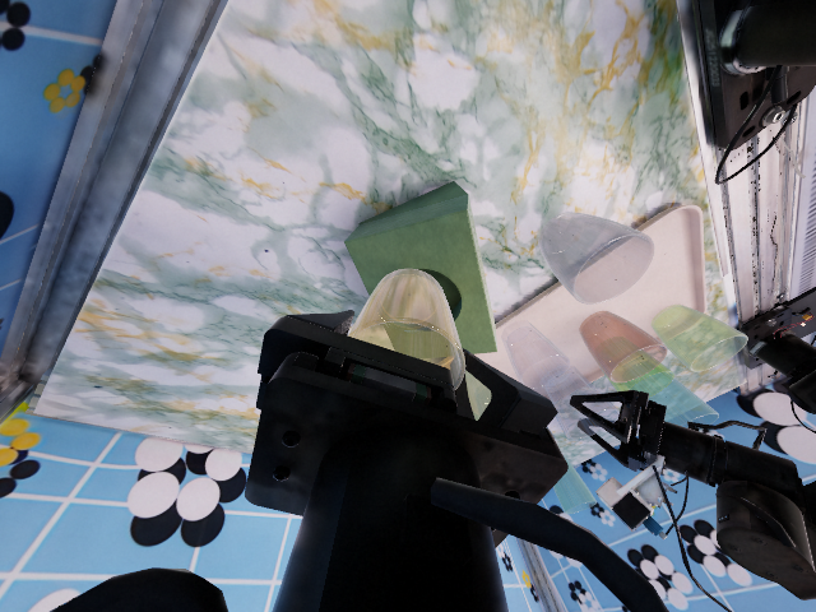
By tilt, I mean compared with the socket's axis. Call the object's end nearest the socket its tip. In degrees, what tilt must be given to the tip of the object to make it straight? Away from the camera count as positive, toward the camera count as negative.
-4°

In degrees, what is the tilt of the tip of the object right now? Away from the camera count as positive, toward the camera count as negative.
+4°

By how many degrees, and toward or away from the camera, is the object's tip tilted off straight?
4 degrees, away from the camera.

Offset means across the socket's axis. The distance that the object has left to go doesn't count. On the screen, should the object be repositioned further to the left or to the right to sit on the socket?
It should be repositioned further to the right.

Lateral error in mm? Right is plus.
-12.4 mm

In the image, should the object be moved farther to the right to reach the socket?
Yes

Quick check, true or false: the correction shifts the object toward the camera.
False

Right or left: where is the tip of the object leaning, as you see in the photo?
left

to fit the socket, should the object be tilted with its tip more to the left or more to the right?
right
